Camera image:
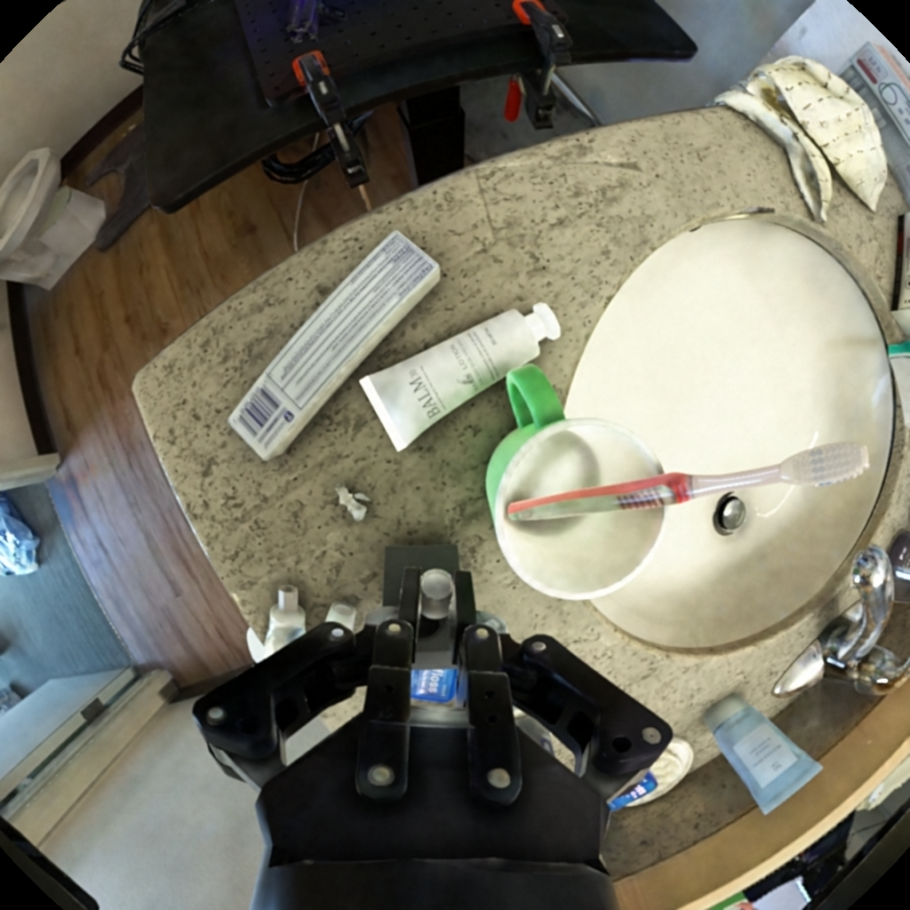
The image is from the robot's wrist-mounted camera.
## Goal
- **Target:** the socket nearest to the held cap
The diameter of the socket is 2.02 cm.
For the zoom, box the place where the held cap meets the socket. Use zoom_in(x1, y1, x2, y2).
zoom_in(370, 550, 490, 670)
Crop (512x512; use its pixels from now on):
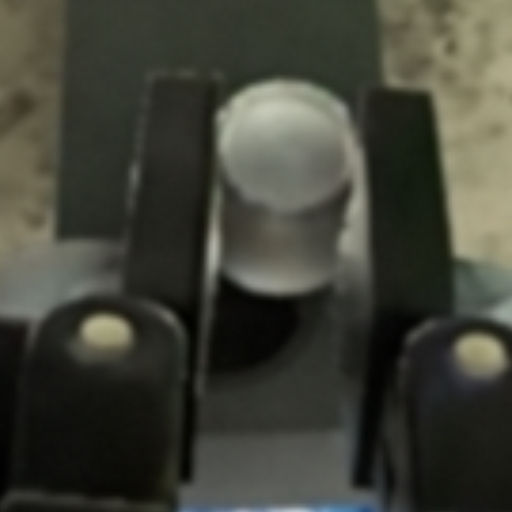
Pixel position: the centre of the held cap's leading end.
(279, 220)
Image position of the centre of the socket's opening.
(214, 296)
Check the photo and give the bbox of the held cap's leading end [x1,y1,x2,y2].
[196, 147, 362, 296]
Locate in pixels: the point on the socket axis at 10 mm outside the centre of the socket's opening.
(210, 252)
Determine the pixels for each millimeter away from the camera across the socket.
7.6
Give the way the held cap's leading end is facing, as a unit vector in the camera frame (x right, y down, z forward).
[-0.09, 0.69, 0.72]
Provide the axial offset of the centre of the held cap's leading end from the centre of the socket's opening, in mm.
19 mm
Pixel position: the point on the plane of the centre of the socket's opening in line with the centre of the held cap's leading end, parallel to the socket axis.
(280, 305)
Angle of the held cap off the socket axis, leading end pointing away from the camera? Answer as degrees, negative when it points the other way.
8
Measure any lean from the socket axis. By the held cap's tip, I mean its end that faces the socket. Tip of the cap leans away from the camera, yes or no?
Yes
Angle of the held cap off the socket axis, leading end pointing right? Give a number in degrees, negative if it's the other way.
-3
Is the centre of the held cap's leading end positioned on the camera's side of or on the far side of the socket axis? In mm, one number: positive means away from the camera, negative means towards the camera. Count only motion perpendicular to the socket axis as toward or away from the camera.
-1
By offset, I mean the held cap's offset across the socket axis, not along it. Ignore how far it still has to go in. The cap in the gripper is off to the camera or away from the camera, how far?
To the camera, 1 mm.
